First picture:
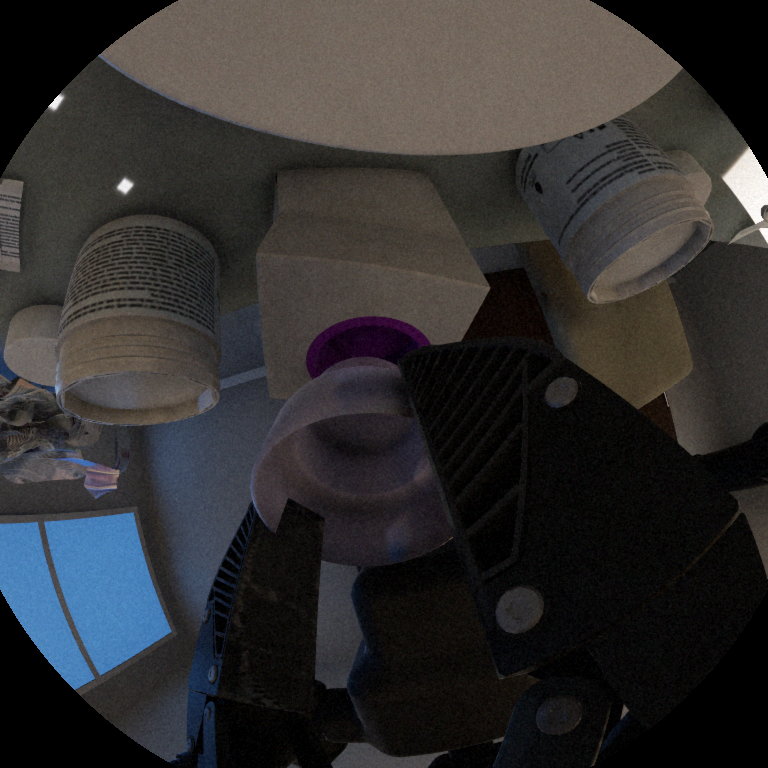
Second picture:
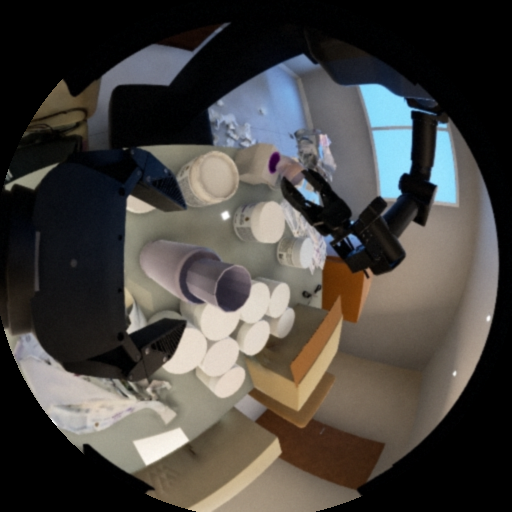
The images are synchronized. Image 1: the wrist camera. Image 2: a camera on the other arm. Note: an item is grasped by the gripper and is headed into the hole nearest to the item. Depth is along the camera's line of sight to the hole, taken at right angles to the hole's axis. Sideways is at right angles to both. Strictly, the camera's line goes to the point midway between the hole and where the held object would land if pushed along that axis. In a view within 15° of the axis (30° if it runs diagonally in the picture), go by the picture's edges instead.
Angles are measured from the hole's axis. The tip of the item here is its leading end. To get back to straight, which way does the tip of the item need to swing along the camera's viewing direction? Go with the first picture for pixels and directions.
Toward the camera
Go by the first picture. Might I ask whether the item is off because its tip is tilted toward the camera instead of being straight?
No
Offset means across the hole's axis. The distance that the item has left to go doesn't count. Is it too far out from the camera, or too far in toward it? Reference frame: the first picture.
Too far out from the camera, 4 mm.
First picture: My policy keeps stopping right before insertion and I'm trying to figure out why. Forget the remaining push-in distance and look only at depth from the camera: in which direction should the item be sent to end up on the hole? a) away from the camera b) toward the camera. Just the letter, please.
b
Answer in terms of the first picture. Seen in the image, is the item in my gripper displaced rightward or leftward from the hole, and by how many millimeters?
Leftward, 3 mm
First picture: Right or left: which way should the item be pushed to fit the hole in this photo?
It should be pushed to the right.
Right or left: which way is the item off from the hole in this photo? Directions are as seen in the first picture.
It's off to the left.
